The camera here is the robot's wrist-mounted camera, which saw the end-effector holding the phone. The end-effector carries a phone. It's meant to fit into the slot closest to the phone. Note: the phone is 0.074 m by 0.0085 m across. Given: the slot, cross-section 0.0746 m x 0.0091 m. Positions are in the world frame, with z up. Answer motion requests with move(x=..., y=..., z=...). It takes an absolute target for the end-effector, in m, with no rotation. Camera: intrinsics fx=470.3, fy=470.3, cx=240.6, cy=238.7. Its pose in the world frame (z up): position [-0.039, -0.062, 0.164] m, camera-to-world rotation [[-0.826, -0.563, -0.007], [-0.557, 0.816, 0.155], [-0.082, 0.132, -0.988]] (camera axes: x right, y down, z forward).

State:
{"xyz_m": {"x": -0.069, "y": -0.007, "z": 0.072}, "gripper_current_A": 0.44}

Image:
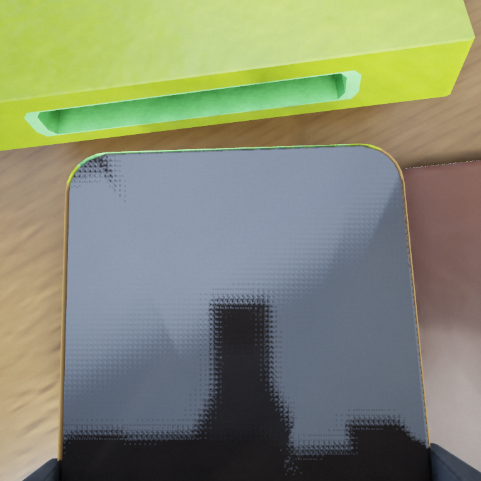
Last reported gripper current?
0.44 A

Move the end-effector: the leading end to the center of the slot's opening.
move(x=-0.053, y=-0.010, z=0.064)
